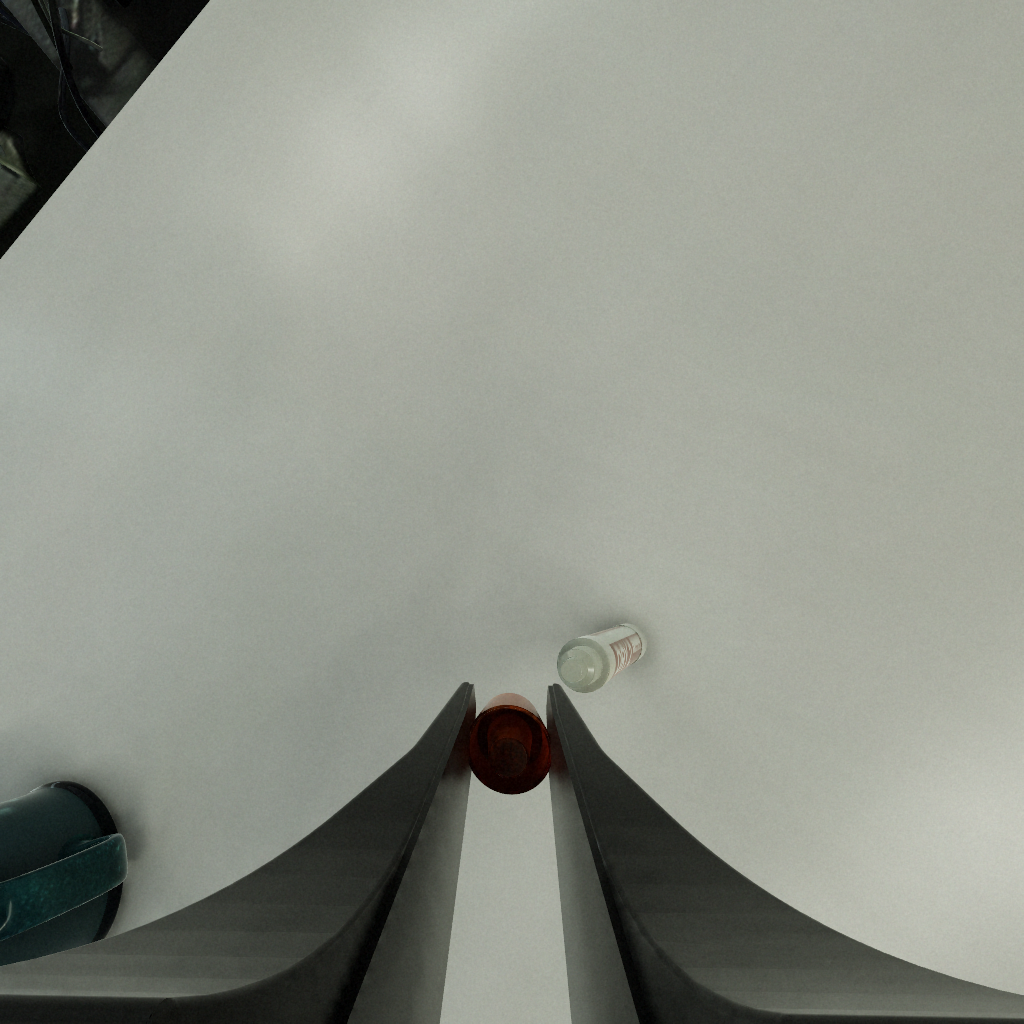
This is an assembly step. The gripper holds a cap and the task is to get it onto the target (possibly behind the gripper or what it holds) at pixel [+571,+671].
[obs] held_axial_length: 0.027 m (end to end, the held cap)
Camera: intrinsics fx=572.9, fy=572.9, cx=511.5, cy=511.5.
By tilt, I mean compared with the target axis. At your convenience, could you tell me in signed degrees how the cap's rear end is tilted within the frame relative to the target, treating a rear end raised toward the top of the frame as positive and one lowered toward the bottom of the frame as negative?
-4°

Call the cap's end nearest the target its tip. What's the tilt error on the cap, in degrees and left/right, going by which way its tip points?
14° left

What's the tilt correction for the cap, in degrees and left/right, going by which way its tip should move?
14° right

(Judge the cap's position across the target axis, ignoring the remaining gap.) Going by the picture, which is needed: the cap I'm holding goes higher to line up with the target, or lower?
higher

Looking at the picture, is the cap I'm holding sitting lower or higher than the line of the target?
lower

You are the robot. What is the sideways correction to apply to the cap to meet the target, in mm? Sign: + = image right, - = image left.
+9.6 mm

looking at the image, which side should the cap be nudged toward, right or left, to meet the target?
right

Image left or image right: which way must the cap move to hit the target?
Image right
